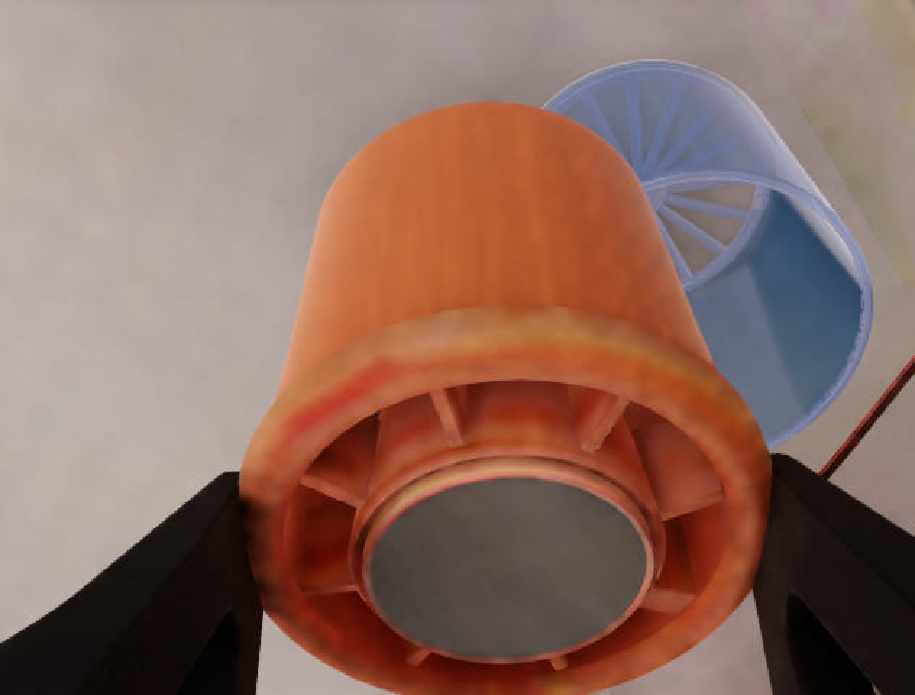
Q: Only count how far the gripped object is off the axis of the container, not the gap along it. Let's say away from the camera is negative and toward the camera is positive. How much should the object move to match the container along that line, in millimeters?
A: -23.8 mm
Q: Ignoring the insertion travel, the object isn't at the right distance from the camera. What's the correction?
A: Move it farther from the camera.
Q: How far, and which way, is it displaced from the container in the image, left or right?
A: 27.5 mm left
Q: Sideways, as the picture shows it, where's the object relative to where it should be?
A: Too far left
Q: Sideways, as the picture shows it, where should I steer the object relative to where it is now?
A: Further right
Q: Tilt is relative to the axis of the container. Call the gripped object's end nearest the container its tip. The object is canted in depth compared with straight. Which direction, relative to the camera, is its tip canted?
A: Toward the camera
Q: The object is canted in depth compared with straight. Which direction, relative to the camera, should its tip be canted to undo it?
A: Away from the camera
